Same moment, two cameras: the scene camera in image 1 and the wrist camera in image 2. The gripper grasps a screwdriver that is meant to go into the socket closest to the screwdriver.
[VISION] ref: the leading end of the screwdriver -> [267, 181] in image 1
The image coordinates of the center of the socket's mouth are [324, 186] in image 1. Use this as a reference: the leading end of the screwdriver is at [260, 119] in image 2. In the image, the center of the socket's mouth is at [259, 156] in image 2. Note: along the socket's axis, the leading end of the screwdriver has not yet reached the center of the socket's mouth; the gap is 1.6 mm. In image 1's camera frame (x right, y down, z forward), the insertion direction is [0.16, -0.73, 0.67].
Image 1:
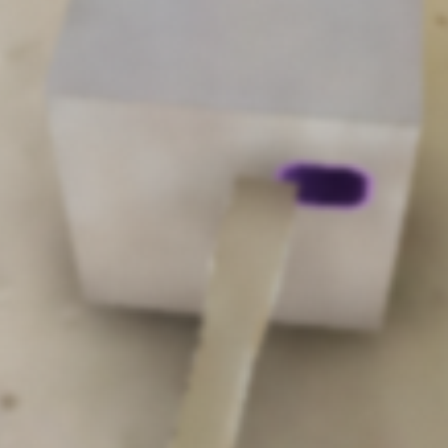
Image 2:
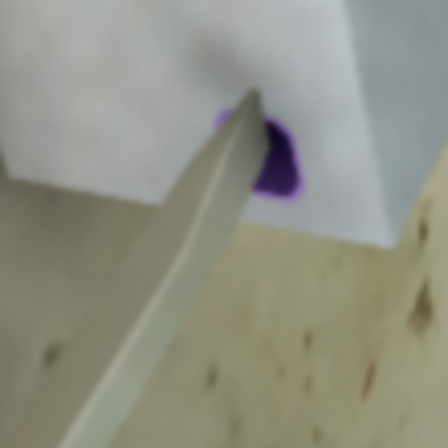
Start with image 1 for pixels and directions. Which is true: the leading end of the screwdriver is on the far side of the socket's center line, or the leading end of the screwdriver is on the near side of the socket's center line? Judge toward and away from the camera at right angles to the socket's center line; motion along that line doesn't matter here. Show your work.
Image 1: leading end at [267, 181], socket at [324, 186]
Image 2: leading end at [260, 119], socket at [259, 156]
Let g be the gap along the axis, d the offset away from image 1's camera, and s the offset to the right in image 1
s ≈ -7.0 mm
In image 1 it looks 0.0 mm out along the axis: 0.8 g + 0.6 d + 0.02 s = 0.0
In image 2 it looks -1.8 mm across the axis (right is positive): -0.86 d + 0.51 s = -1.8
Solving: g = 1.7 mm, d = -2.1 mm
Answer: near side

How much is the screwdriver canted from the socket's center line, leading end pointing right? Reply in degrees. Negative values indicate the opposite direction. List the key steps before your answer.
Leading end at [267, 181]
30 mm back along its center line: [216, 392]
If it were straight, that would be at [238, 400]
The difference has a component of 23.2 px left
At about 9.24 px/mm, that's 23.2 / 9.24 = 2.5 mm
Its tail end leans asin(2.5 / 30) = 5° that way, so its leading end points right
Answer: +5
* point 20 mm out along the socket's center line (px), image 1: [311, 325]
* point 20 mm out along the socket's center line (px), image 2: [181, 288]
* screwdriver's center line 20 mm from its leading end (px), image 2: [184, 241]
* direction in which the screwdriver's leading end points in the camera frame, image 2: [0.48, -0.51, 0.71]
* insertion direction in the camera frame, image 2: [0.49, -0.57, 0.65]
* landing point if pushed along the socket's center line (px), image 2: [266, 109]
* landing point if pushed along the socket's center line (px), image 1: [268, 170]
